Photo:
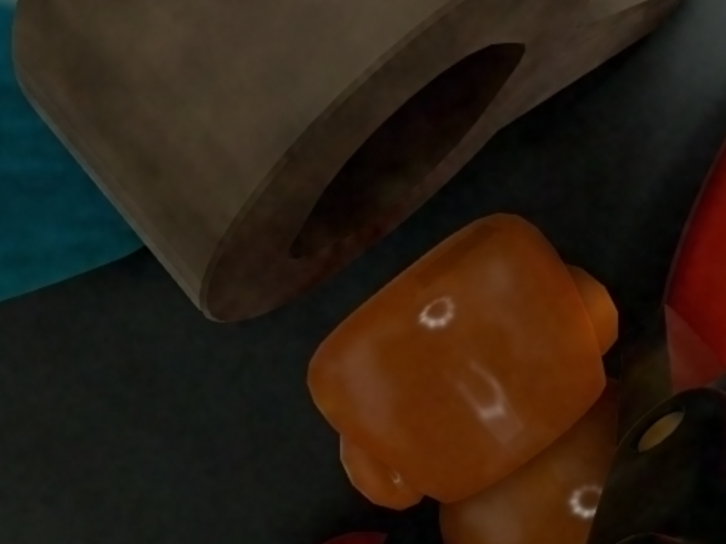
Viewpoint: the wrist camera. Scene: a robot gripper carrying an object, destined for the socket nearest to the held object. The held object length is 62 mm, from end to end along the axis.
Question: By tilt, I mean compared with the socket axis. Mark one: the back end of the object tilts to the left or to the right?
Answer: left
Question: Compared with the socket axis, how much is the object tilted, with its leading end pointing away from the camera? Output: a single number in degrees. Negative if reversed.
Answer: -6
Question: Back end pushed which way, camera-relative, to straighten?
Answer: Toward the camera.
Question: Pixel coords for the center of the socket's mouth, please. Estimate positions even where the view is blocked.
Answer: (408, 153)
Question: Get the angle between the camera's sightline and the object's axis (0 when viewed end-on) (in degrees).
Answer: 87°
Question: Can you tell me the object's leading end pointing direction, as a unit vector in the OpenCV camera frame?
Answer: [-0.62, -0.77, 0.14]
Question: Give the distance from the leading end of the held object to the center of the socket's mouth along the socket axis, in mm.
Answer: 11.2 mm
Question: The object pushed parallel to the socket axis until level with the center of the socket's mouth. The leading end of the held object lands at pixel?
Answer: (337, 217)
